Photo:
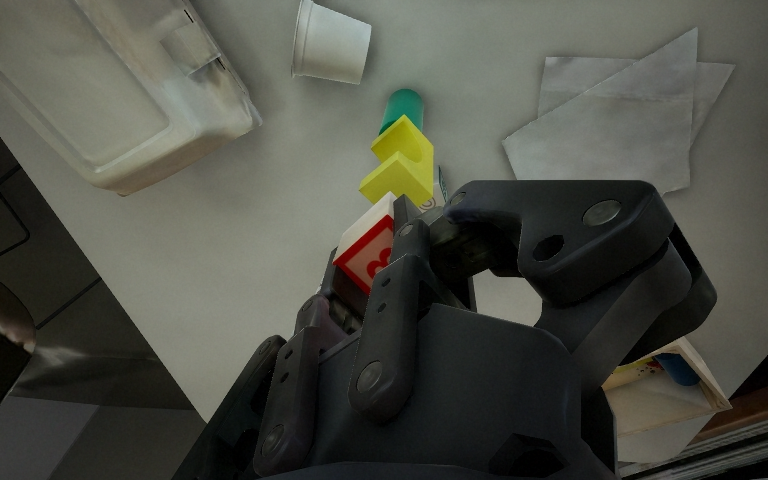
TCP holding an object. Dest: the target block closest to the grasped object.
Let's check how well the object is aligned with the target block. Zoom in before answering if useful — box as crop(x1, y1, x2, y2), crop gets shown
crop(220, 110, 470, 360)
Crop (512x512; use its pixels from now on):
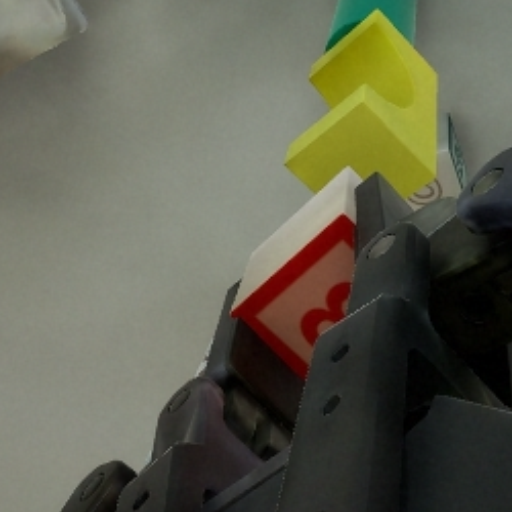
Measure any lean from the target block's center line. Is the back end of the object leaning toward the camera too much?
Yes
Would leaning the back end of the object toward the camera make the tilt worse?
Yes
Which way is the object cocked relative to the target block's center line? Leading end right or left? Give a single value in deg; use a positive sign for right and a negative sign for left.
-1
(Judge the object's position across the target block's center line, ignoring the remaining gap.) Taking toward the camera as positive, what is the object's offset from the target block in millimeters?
2.0 mm
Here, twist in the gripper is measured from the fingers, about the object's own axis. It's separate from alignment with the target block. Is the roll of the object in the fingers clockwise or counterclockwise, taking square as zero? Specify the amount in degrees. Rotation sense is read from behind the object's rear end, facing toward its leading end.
counterclockwise, 3°
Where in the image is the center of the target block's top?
(359, 171)
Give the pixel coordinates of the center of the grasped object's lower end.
(345, 257)
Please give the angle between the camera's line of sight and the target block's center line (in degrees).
32°
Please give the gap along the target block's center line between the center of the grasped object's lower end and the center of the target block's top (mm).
38.9 mm
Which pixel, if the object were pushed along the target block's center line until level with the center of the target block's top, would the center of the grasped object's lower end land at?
(359, 164)
